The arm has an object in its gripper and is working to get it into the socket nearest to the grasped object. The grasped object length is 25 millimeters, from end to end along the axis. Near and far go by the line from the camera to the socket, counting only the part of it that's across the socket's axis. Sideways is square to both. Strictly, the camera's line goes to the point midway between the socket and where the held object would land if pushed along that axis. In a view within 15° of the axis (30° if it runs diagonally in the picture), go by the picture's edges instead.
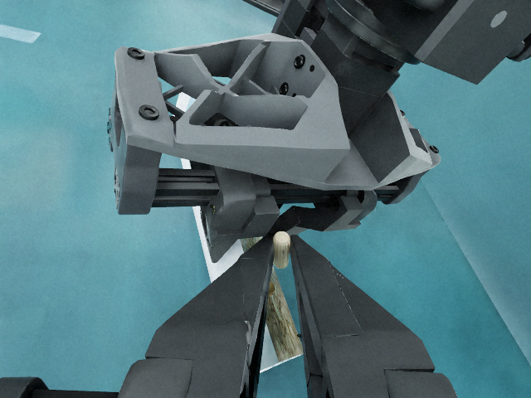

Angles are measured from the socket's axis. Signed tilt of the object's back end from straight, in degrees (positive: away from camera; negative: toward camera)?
-18°

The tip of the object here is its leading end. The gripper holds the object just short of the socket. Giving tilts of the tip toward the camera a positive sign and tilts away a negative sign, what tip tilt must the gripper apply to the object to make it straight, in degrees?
+18°

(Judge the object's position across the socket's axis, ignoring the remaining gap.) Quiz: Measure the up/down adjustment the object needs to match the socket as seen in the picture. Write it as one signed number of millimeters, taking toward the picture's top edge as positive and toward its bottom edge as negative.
-5.0 mm

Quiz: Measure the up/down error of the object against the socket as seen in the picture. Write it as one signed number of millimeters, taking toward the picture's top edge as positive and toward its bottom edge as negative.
+5.0 mm

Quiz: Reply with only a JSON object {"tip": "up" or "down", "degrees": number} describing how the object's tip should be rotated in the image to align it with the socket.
{"tip": "up", "degrees": 20}

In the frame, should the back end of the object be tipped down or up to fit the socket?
down

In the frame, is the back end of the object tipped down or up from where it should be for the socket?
up

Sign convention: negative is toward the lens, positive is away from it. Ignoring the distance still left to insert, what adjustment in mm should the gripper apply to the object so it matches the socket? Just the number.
-5.7

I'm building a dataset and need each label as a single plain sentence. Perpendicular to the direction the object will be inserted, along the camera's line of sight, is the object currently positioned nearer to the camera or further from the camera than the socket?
It is positioned further from the camera.
